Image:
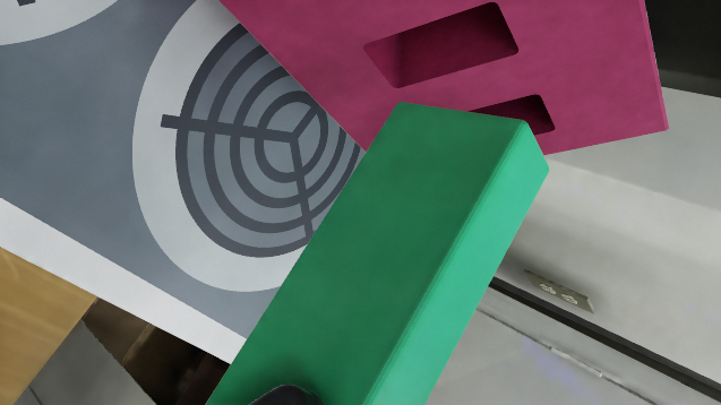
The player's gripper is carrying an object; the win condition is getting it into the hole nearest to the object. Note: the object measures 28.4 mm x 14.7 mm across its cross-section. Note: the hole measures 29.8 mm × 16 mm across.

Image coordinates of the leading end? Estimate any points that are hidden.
(472, 131)

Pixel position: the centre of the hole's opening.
(439, 49)

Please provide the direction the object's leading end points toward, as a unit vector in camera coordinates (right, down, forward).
[0.51, -0.82, 0.26]

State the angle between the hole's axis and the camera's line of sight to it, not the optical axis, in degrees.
48°

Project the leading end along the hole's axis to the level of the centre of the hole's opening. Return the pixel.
(471, 33)

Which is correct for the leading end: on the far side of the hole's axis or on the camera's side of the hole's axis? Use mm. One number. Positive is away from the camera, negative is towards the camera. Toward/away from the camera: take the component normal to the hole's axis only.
-5

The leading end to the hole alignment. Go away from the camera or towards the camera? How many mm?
away, 5 mm

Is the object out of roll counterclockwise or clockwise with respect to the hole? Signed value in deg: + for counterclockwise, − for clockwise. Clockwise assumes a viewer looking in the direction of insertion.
+2

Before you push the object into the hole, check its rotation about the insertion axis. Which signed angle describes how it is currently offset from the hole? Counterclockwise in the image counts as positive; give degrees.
+2°

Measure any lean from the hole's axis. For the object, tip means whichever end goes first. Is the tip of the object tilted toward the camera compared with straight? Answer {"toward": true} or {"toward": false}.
{"toward": true}

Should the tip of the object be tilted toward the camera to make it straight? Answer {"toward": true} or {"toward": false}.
{"toward": false}

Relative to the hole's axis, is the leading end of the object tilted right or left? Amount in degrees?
right, 27°

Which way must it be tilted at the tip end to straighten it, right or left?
left

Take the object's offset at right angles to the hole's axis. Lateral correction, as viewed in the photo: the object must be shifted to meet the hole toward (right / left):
Left

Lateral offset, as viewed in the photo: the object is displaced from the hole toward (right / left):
Right

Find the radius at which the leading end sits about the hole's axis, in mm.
8 mm
